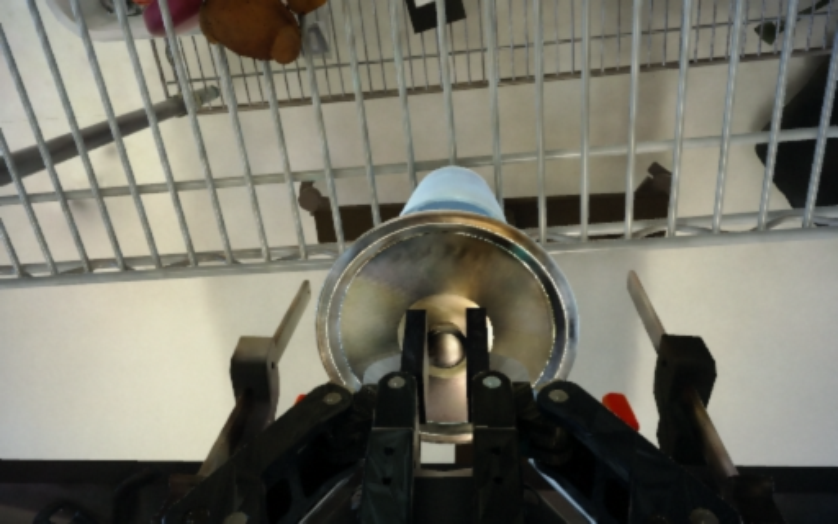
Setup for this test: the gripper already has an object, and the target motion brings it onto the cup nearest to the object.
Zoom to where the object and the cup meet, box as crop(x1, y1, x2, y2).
crop(260, 90, 600, 430)
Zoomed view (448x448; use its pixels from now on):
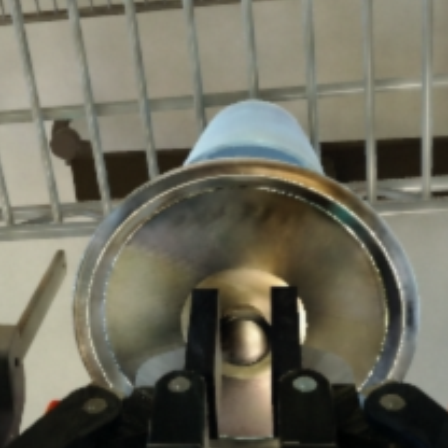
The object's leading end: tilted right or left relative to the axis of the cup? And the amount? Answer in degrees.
1 degree left
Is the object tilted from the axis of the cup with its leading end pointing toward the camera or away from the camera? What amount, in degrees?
4 degrees away
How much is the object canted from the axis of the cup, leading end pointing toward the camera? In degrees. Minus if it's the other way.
-4
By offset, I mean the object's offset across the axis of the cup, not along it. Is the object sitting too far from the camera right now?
Yes
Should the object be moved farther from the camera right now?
No
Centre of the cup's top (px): (249, 223)
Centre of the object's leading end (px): (243, 318)
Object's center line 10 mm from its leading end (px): (242, 334)
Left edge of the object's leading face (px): (97, 306)
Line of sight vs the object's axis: 27 degrees
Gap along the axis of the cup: 7 mm
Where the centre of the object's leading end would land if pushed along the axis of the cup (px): (244, 305)
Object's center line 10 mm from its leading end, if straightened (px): (242, 337)
